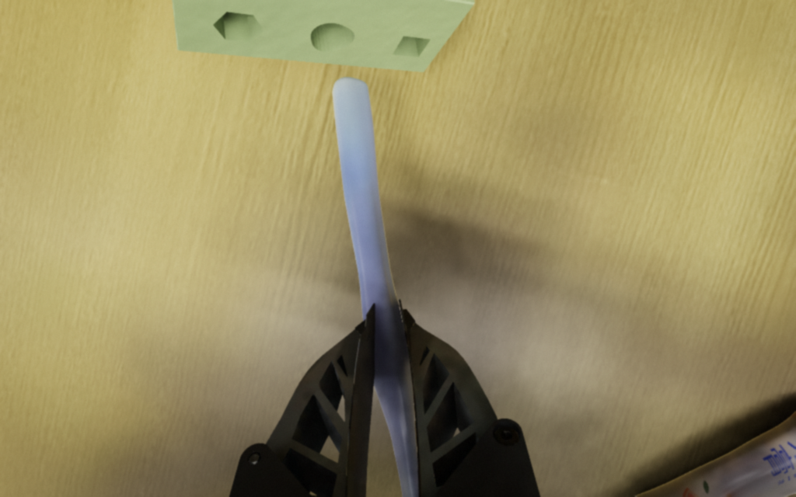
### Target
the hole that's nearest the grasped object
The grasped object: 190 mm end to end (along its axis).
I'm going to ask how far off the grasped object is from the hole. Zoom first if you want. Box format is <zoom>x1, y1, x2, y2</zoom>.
<zoom>200, 10, 430, 240</zoom>
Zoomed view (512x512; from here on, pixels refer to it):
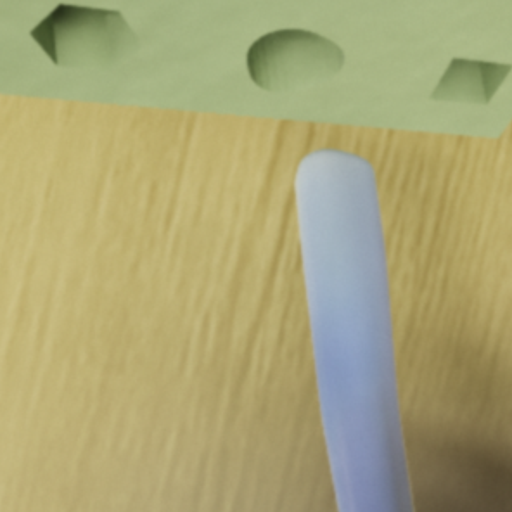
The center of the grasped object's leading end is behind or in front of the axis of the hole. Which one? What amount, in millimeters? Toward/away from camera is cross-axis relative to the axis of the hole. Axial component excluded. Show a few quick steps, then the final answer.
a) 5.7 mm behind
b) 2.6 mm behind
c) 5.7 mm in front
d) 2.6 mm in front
Leading end at (330, 162), hole at (293, 62)
Gap along the axis ≈ 16.4 mm
Pushed straight in, it lands at (318, 80)
Its miss has a component of 20.2 px away from the viewer
Scale that way ≈ 3.57 px/mm
Offset = 20.2 / 3.57 = 5.7 mm
Answer: a
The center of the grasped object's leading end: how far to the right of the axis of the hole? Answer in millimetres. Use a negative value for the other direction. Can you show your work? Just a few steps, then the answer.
Leading end at (330, 162), hole at (293, 62)
Gap along the axis ≈ 16.4 mm
Pushed straight in, it lands at (318, 80)
Its miss has a component of 21.8 px to the right
Scale that way ≈ 5.66 px/mm
Offset = 21.8 / 5.66 = 3.9 mm
Answer: 3.9
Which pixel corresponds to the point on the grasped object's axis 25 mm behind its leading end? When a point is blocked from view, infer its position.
(348, 294)
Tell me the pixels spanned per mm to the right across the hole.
5.8
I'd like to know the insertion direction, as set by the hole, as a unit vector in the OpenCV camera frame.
[-0.15, -0.97, 0.17]
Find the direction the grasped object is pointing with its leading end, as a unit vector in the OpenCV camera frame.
[-0.14, -0.97, 0.18]
